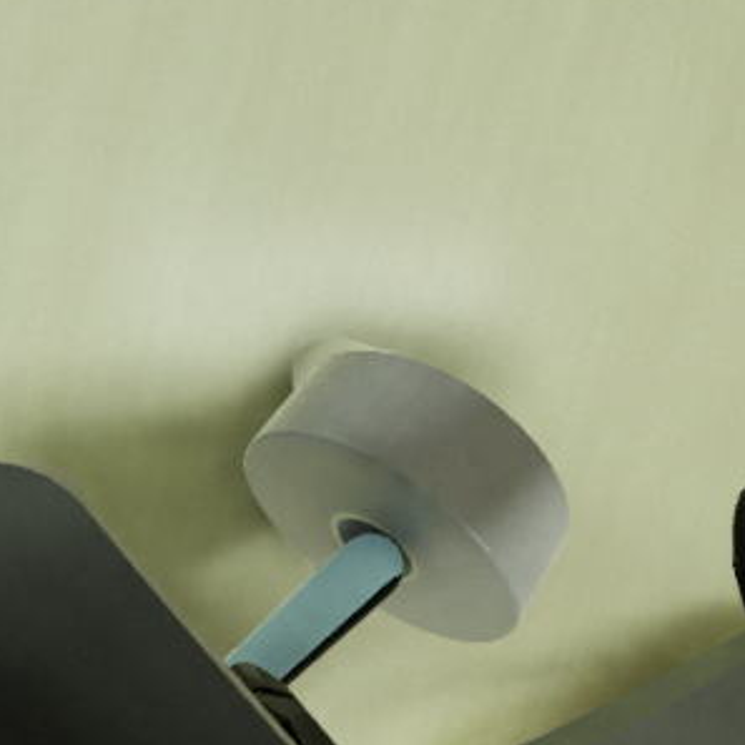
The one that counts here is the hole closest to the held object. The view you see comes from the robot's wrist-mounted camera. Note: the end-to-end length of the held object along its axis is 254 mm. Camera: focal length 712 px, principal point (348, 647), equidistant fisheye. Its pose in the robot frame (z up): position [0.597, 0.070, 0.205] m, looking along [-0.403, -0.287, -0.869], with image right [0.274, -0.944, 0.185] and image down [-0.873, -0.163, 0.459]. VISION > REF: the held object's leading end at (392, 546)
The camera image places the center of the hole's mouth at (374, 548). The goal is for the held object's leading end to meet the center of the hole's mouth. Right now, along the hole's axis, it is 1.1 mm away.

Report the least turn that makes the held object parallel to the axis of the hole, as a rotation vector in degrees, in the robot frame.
[7, 1, 11]
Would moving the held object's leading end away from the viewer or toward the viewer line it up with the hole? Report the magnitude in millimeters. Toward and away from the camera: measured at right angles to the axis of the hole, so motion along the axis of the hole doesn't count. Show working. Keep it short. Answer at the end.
Leading end at (392, 546), hole at (374, 548)
Gap along the axis ≈ 1.1 mm
Pushed straight in, it lands at (395, 542)
Its miss has a component of 17.2 px toward the viewer
Scale that way ≈ 1.85 px/mm
Offset = 17.2 / 1.85 = 9.3 mm
Final answer: Away, 9.3 mm
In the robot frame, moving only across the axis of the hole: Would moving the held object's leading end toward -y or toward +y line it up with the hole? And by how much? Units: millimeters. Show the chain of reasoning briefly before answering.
Move to the right ≈ -2.9 mm, along [-0.28, -0.88, 0.38]
Move away from the viewer ≈ 9.3 mm, along [-0.59, -0.15, -0.79]
y: -2.9 × -0.88 + 9.3 × -0.15 = 1.2 mm
Final answer: +y, 1.2 mm
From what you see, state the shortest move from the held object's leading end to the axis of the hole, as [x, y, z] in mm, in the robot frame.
[-4.7, 1.2, -8.5]
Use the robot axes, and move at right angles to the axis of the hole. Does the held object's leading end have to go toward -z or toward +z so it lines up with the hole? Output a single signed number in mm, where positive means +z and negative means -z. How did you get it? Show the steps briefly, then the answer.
Move to the right ≈ -2.9 mm, along [-0.28, -0.88, 0.38]
Move away from the viewer ≈ 9.3 mm, along [-0.59, -0.15, -0.79]
z: -2.9 × 0.38 + 9.3 × -0.79 = -8.4 mm
Final answer: -8.4
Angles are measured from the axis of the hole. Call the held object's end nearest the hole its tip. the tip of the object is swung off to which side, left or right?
right
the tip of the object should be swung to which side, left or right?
left
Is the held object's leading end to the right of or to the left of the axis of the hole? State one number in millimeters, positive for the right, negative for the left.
2.9
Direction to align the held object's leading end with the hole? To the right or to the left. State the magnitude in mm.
Left, 2.9 mm
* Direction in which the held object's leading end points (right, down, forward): [0.71, -0.65, 0.27]
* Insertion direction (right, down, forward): [0.54, -0.80, 0.24]
